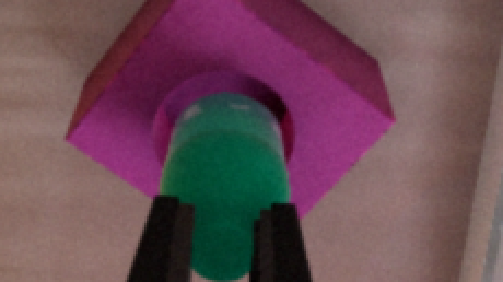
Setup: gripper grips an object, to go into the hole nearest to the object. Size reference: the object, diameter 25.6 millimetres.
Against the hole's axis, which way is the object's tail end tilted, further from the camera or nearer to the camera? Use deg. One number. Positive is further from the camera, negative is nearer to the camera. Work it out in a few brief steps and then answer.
If it were straight, the object would be seen about 26° from end-on
It's seen about 30° from end-on
Its tail end leans 30 - 26 = 4° further from the camera, so its leading end points nearer to the camera
=> 4

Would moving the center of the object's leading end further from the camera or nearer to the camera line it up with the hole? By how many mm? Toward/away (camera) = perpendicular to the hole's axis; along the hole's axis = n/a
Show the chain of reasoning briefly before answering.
Leading end at (226, 140), hole at (223, 137)
Gap along the axis ≈ 7.8 mm
Pushed straight in, it lands at (227, 124)
Its miss has a component of 12.9 px nearer to the camera
Scale that way ≈ 4.11 px/mm
Offset = 12.9 / 4.11 = 3.1 mm
=> 3.1 mm further

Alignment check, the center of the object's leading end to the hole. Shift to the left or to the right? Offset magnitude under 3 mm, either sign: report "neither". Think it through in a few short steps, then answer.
Leading end at (226, 140), hole at (223, 137)
Gap along the axis ≈ 7.8 mm
Pushed straight in, it lands at (227, 124)
Its miss has a component of 3.5 px to the right
Scale that way ≈ 4.53 px/mm
Offset = 3.5 / 4.53 = 0.8 mm
=> neither

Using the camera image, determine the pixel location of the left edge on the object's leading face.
(171, 138)

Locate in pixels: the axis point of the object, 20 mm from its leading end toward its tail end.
(224, 191)

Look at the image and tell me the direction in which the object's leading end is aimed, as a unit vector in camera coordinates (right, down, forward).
[0.04, -0.57, 0.82]

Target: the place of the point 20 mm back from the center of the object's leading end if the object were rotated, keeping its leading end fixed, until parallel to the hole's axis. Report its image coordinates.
(225, 185)
